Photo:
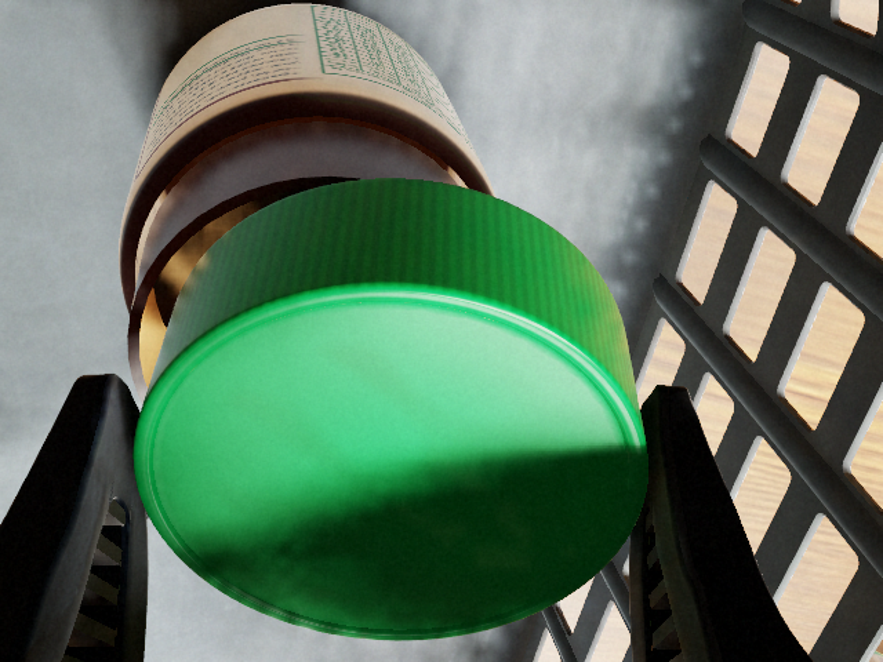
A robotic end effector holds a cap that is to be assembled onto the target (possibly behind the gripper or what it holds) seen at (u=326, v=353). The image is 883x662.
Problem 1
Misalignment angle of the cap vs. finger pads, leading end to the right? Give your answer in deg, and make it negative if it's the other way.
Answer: 0
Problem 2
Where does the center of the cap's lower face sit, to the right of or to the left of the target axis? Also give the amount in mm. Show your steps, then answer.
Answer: Leading end at (398, 377), target at (326, 353)
Gap along the axis ≈ 7.9 mm
Pushed straight on, it lands at (392, 347)
Its miss has a component of 66.3 px to the right
Scale that way ≈ 6.48 px/mm
Offset = 66.3 / 6.48 = 10.2 mm
=> Right, 10.2 mm
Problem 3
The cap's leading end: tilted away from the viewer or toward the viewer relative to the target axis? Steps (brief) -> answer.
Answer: Leading end at (398, 377)
20 mm back along its center line: (392, 476)
If it were straight, that would be at (416, 464)
The difference has a component of 9.6 px away from the viewer
At about 5.71 px/mm, that's 9.6 / 5.71 = 1.7 mm
Its rear end leans asin(1.7 / 20) = 5° that way, so its leading end points toward the viewer
=> Toward
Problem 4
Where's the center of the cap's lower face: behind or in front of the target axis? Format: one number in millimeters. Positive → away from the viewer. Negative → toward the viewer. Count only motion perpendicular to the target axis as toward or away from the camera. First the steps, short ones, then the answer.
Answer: Leading end at (398, 377), target at (326, 353)
Gap along the axis ≈ 7.9 mm
Pushed straight on, it lands at (392, 347)
Its miss has a component of 4.5 px away from the viewer
Scale that way ≈ 5.34 px/mm
Offset = 4.5 / 5.34 = 0.8 mm
=> 0.8
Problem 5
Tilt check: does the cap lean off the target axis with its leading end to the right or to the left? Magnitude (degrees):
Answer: Right, 9°
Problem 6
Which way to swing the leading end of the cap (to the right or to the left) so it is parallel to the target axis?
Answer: Left
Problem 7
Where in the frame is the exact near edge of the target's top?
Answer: (296, 176)
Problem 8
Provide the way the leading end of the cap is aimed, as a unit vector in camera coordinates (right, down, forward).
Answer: [0.01, -0.62, 0.78]
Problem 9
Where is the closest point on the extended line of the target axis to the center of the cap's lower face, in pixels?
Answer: (329, 383)
